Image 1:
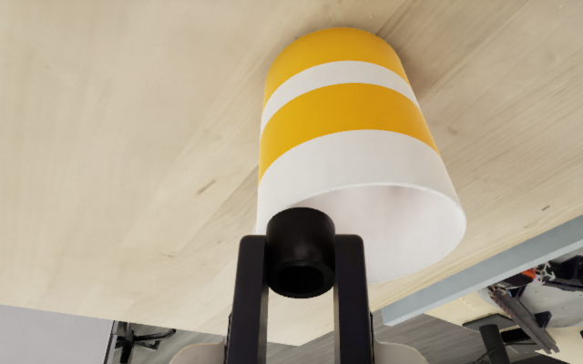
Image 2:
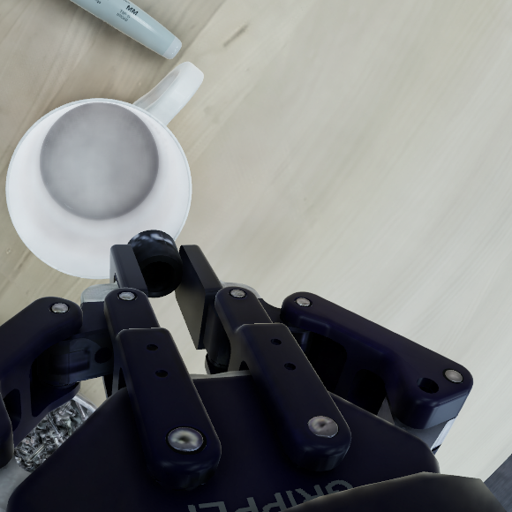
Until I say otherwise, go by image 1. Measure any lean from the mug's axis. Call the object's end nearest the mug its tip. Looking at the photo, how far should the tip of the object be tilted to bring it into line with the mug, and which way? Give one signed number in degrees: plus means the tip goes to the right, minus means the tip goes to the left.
-2°
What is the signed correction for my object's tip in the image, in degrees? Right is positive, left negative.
-2°
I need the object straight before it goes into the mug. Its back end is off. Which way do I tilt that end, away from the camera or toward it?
Away from the camera.
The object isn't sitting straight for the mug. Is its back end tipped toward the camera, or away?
Toward
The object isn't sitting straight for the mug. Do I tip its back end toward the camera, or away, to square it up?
Away
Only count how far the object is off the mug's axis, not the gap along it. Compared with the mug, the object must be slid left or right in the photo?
Right
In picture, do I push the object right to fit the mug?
Yes
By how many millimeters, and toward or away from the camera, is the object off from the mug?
23.9 mm toward the camera.
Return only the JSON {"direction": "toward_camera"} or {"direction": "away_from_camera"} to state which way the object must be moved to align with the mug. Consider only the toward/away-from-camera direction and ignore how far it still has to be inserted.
{"direction": "away_from_camera"}
